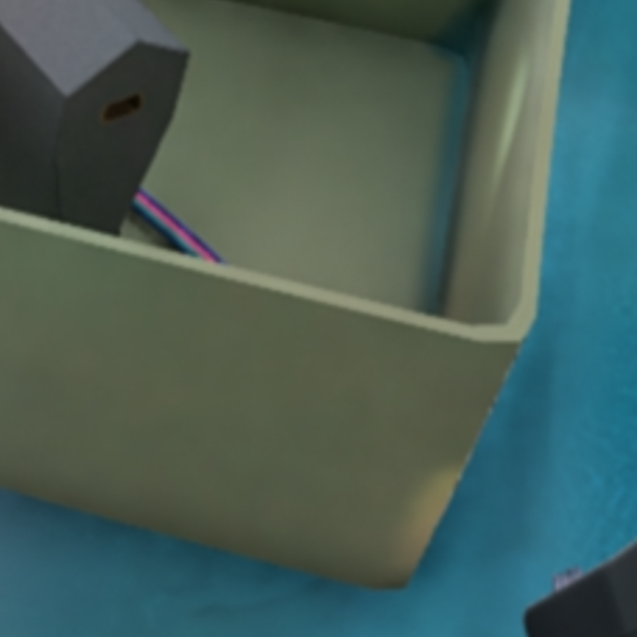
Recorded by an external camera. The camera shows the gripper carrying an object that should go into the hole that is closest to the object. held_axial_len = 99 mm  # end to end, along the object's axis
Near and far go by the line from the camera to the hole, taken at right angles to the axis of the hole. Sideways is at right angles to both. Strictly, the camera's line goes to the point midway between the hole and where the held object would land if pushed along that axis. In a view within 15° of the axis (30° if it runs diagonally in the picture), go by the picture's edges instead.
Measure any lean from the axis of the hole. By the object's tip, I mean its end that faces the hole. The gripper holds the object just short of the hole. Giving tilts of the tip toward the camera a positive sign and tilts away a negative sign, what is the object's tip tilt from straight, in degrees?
+33°
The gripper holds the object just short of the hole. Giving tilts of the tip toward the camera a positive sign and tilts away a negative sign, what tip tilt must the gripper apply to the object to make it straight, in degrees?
-33°
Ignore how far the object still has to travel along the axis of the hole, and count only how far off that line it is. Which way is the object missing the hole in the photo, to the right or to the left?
It's missing it to the right.
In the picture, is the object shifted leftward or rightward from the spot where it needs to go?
It's shifted rightward.
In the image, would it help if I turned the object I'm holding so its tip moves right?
No
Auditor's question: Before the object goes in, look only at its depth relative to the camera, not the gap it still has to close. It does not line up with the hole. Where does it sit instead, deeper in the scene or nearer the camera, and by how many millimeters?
Nearer the camera, 2.2 mm
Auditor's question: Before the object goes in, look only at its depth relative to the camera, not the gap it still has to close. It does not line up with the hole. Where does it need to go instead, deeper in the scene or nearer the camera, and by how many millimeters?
Deeper in the scene, 2.2 mm
